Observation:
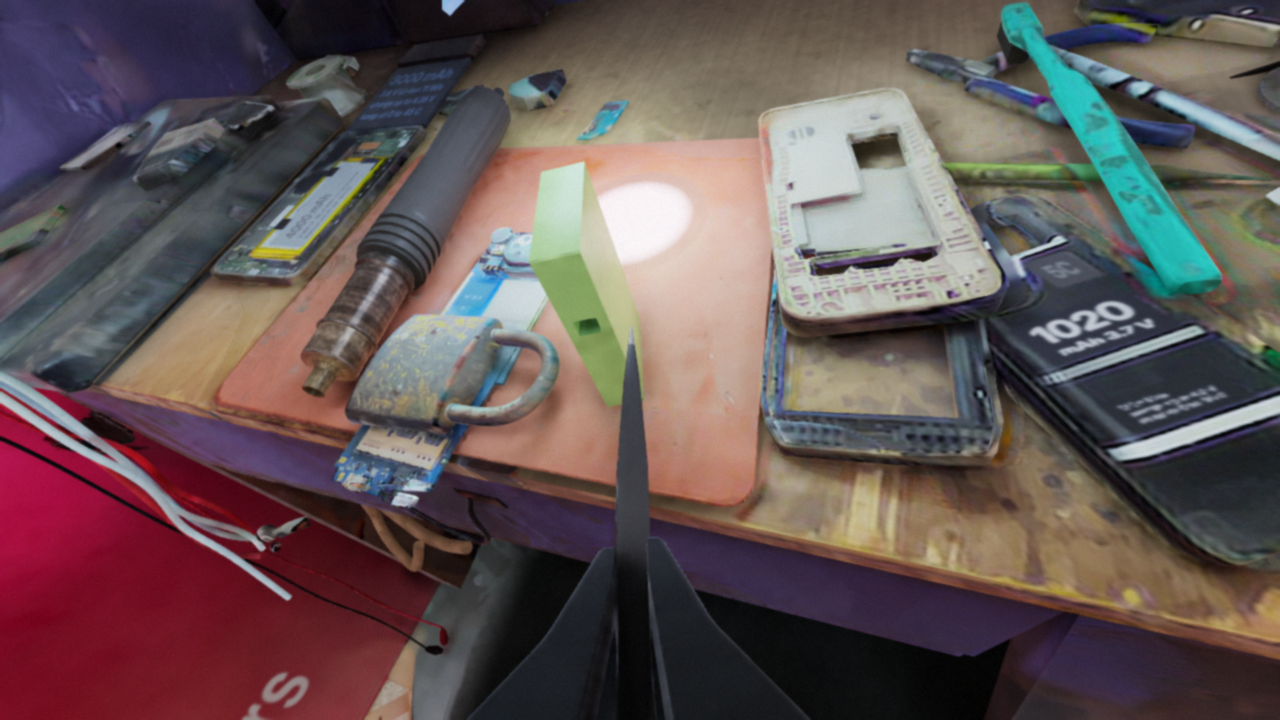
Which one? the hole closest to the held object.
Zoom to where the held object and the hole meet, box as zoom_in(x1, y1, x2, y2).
zoom_in(550, 260, 720, 430)
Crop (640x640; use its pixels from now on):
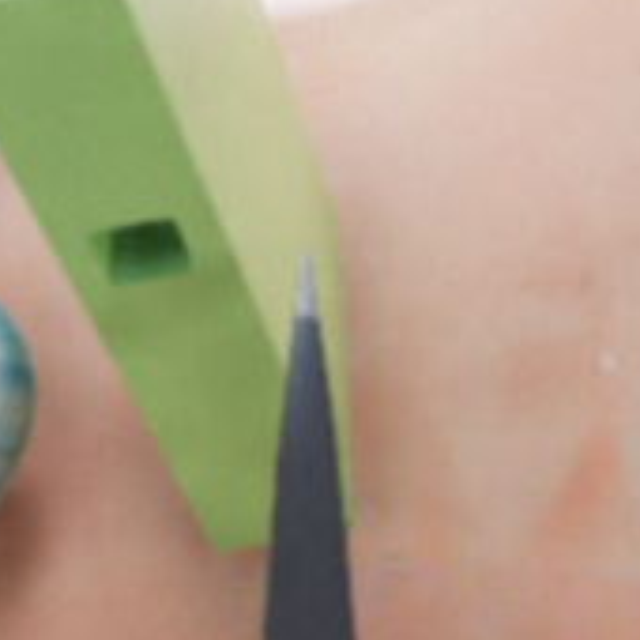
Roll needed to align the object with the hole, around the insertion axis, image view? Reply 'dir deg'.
ccw 21
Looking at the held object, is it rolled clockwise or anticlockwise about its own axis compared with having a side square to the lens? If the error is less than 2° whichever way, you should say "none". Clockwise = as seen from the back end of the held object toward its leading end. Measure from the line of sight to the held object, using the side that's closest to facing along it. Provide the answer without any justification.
clockwise
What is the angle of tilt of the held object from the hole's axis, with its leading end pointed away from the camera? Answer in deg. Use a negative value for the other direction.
-1
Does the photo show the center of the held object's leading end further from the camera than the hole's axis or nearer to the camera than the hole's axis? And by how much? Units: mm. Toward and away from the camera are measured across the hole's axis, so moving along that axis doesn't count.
nearer, 2 mm
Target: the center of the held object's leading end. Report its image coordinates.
[304, 258]
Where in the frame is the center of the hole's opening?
[141, 252]
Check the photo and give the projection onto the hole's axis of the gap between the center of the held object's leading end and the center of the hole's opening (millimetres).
3 mm
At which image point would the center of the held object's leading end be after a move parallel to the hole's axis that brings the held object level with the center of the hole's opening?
[303, 234]
